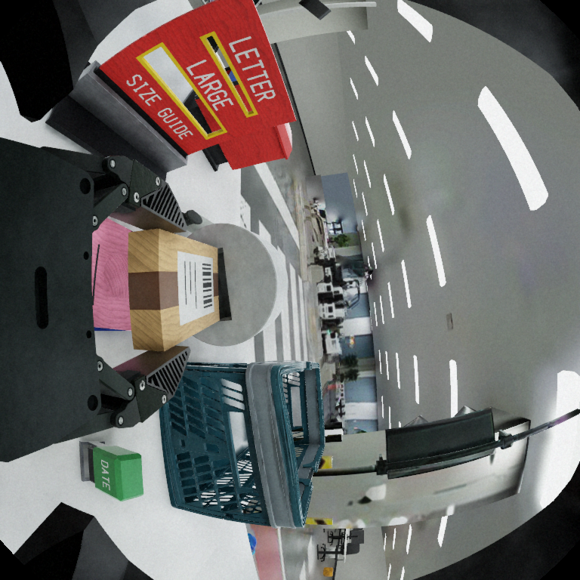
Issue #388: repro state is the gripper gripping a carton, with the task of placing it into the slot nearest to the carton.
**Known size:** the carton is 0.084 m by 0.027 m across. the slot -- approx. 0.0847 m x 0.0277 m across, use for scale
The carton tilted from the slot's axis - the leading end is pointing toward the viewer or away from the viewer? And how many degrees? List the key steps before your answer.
If it were straight, the carton would be seen about 30° from end-on
It's seen about 20° from end-on
Its back end leans 30 - 20 = 10° toward the viewer, so its leading end points away from the viewer
So: 10 deg away

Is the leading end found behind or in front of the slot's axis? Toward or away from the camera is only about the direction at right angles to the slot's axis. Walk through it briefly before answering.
Leading end at [207, 284], slot at [216, 285]
Gap along the axis ≈ 4.7 mm
Pushed straight in, it lands at [209, 284]
Its miss has a component of 7.2 px away from the viewer
Scale that way ≈ 0.74 px/mm
Offset = 7.2 / 0.74 = 9.7 mm
So: behind

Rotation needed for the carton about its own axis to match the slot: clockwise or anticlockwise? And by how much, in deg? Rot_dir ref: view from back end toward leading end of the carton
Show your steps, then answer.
Across its leading end, its midline runs from [206, 248] to [208, 320]
Matched to the slot, that would run from [203, 249] to [212, 320]
So it's rolled about 6° clockwise
So: 6 deg anticlockwise

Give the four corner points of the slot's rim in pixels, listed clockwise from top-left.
[202, 251], [222, 247], [232, 320], [211, 322]

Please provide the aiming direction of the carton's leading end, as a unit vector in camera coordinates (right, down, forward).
[0.03, -0.05, 1.00]

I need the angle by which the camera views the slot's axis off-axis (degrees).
28
